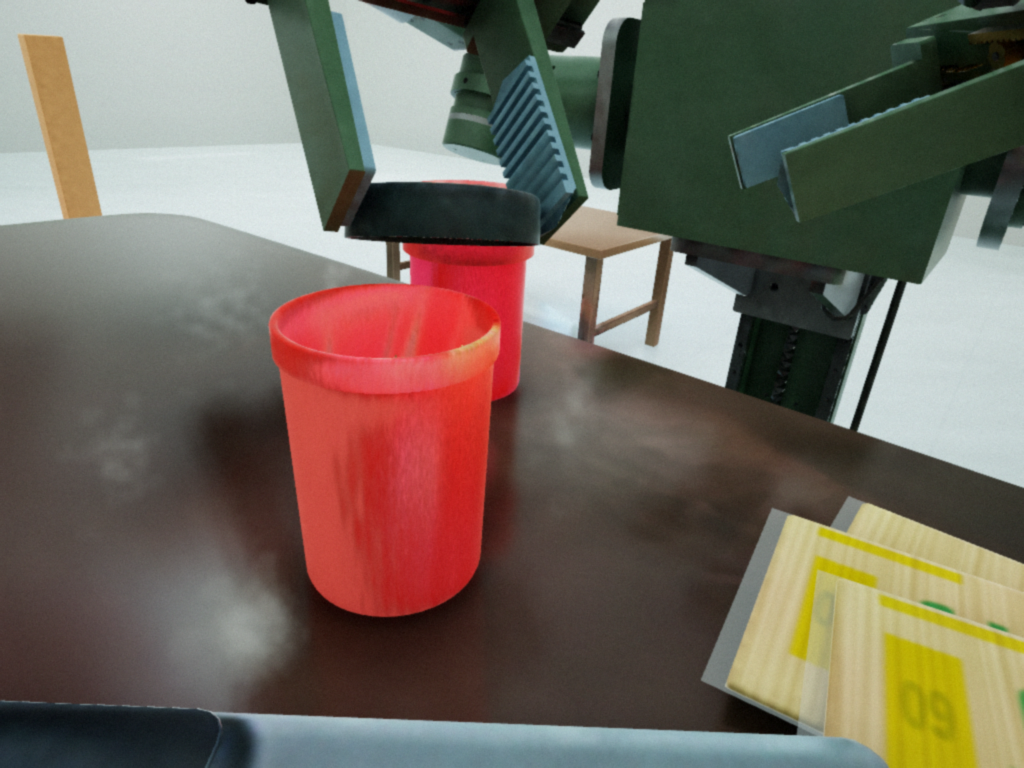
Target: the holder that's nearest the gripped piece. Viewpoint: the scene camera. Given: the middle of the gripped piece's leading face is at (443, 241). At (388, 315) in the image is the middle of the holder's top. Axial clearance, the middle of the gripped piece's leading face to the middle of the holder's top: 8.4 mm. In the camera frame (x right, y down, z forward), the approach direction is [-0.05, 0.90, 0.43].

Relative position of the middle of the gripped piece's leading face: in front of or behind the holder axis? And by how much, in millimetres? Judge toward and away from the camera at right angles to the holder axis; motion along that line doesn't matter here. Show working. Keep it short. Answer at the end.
Bottom at (443, 241), holder at (388, 315)
Gap along the axis ≈ 8.4 mm
Pushed straight on, it lands at (443, 271)
Its miss has a component of 43.9 px away from the viewer
Scale that way ≈ 1.21 px/mm
Offset = 43.9 / 1.21 = 36.3 mm
Answer: 36.3 mm behind
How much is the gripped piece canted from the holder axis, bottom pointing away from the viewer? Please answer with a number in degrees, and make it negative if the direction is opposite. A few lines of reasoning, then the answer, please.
If it were straight, the gripped piece would be seen about 77° from end-on
It's seen about 92° from end-on
Its top leans 92 - 77 = 15° away from the viewer, so its bottom points toward the viewer
Answer: -15
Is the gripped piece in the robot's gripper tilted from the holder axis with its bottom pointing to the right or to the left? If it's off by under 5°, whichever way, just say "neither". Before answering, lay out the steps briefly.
Bottom at (443, 241)
10 mm back along its center line: (444, 203)
If it were straight, that would be at (444, 204)
The difference has a component of 0.6 px to the right
At about 3.76 px/mm, that's 0.6 / 3.76 = 0.2 mm
Its top leans asin(0.2 / 10) = 1° that way, so its bottom points to the left
Answer: neither
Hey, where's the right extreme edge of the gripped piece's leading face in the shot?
(538, 245)
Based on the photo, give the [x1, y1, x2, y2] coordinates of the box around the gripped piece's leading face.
[344, 236, 539, 246]
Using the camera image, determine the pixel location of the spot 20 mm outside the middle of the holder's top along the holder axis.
(385, 225)
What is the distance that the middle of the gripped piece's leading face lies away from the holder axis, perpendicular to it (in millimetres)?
38.8
